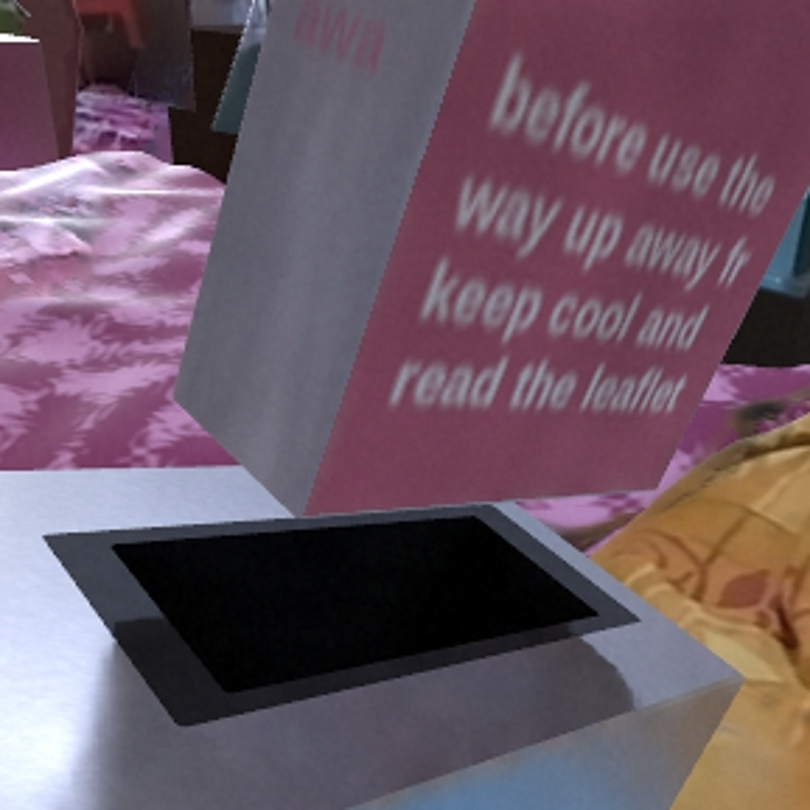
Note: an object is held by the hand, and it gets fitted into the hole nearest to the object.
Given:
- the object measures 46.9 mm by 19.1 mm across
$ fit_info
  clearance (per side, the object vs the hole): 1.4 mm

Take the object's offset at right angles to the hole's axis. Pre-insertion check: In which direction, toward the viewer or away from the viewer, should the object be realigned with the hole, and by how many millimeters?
Away from the viewer, 2.8 mm
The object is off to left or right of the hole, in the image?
Right
